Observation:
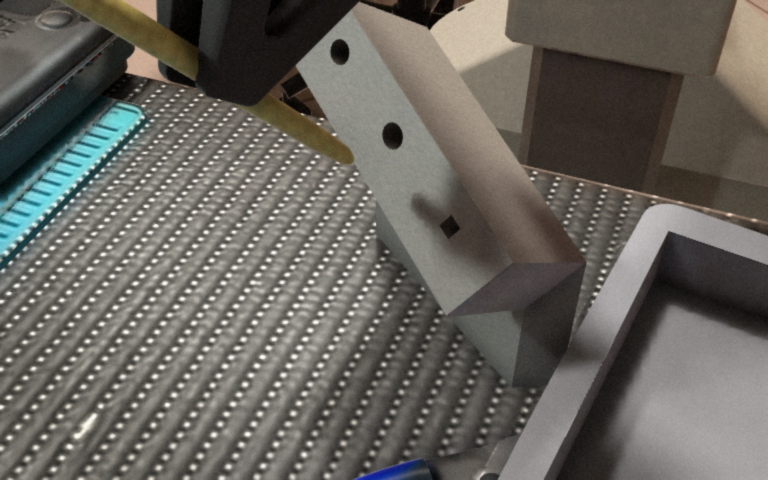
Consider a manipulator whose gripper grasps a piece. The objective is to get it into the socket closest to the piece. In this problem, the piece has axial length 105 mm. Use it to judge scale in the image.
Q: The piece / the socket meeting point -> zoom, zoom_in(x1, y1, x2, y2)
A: zoom_in(240, 80, 460, 300)
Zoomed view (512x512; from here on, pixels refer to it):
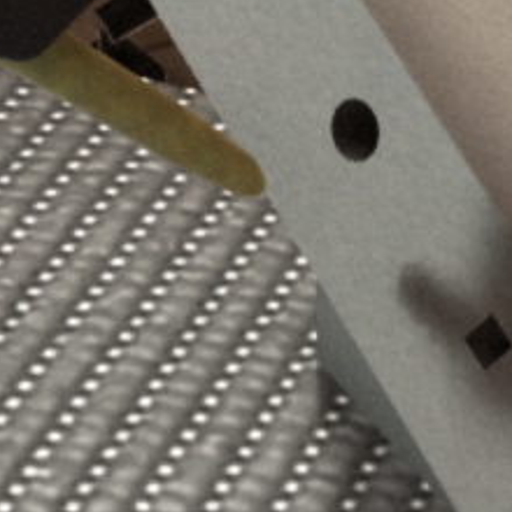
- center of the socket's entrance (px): (354, 130)
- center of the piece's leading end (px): (254, 182)
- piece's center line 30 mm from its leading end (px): (94, 84)
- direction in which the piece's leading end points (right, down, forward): [0.45, 0.22, 0.86]
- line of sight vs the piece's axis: 35°
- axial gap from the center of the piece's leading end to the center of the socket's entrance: 24.4 mm
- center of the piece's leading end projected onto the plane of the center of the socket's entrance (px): (385, 200)
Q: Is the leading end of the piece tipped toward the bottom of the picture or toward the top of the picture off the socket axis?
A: down
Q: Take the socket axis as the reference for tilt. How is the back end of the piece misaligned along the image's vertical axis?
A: Tilted up
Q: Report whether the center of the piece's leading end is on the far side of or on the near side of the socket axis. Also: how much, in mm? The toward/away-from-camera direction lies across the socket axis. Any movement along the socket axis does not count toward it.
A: near side, 5.6 mm
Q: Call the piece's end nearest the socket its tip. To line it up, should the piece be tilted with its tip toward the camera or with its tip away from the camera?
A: Tilt it 4° with its tip toward the camera.
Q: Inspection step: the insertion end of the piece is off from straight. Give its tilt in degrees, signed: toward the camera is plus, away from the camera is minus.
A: -4°
